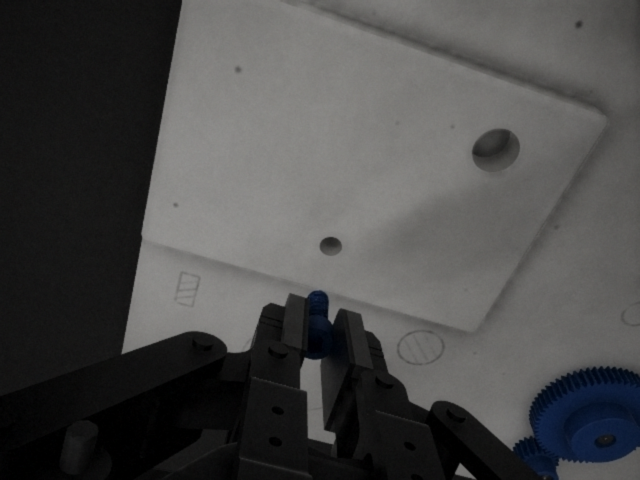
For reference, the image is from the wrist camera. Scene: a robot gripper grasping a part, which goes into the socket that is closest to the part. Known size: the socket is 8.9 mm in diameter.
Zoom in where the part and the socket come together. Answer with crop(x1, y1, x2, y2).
crop(240, 210, 420, 390)
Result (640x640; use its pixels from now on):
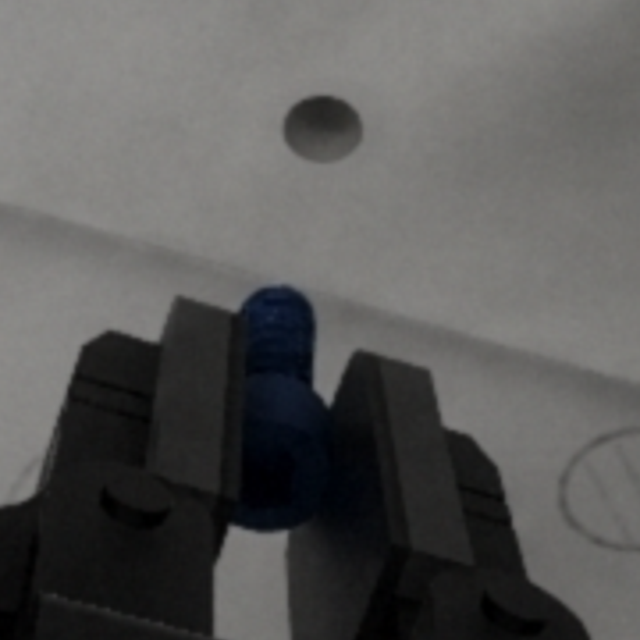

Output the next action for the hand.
Swing the part's tail end 8° farther from the camera, pivoting on its leading end. Shift the part 3.8 mm right and 3.3 mm closer to the camera. Then slide it straight in.
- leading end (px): (277, 319)
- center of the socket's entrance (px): (322, 130)
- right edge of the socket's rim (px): (362, 132)
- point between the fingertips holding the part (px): (268, 457)
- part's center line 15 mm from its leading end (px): (271, 399)
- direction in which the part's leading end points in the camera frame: [0.04, -0.41, 0.91]
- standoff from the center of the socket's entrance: 31.0 mm
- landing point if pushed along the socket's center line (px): (288, 152)
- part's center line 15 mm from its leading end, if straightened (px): (271, 416)
